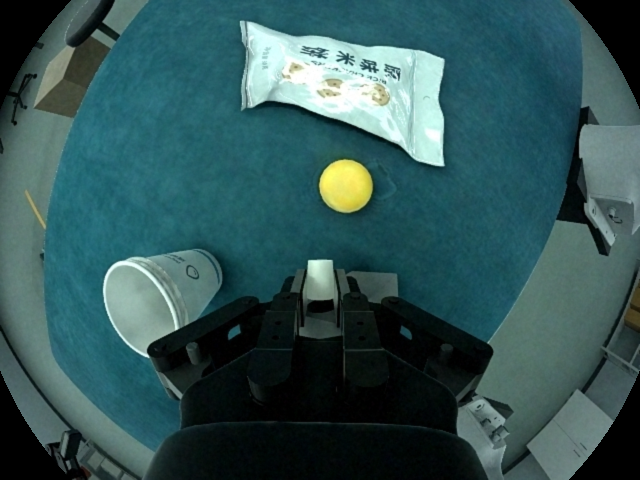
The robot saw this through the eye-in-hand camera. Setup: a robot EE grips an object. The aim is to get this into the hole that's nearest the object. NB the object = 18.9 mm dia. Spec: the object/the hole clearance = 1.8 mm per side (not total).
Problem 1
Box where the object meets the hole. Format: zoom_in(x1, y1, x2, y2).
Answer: zoom_in(280, 240, 380, 340)
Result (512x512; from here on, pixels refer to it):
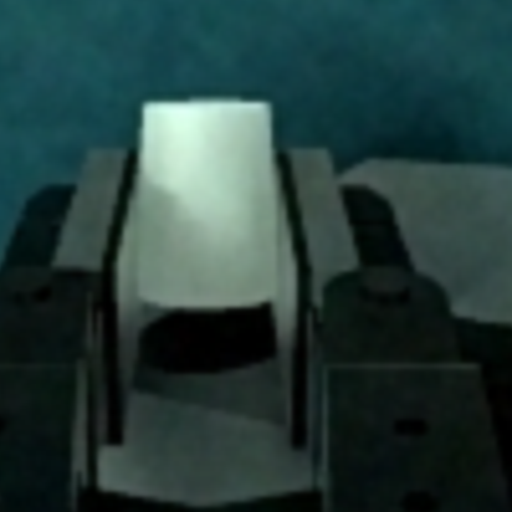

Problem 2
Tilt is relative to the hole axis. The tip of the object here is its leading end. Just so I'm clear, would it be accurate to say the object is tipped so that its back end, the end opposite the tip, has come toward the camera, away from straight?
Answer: No

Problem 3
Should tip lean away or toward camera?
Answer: away

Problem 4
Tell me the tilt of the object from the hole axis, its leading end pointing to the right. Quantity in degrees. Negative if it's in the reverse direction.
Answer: -8

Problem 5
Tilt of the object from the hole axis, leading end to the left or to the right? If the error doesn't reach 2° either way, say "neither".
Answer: Left

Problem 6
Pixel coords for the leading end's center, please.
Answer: (208, 293)

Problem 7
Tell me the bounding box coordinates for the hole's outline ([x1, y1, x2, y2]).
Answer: [130, 299, 302, 374]

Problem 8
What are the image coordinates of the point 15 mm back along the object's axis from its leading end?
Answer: (207, 177)

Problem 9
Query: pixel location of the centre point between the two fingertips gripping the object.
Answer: (208, 241)

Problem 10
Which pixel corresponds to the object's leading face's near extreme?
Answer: (212, 309)

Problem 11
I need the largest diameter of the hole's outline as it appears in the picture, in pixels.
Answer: 173

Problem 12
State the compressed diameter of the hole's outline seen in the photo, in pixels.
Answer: 71

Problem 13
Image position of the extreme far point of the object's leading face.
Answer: (204, 279)

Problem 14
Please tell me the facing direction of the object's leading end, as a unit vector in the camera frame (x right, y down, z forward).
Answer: [0.01, 1.00, -0.03]

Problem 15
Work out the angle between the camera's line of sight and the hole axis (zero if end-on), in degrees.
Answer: 66

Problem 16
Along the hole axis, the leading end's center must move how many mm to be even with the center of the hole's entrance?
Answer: 6.0 mm

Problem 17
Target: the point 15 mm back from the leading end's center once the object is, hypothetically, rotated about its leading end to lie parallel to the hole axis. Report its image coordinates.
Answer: (191, 183)

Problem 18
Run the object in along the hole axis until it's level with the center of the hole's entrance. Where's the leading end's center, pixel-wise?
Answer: (214, 335)

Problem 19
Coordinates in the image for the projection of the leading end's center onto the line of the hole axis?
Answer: (210, 292)
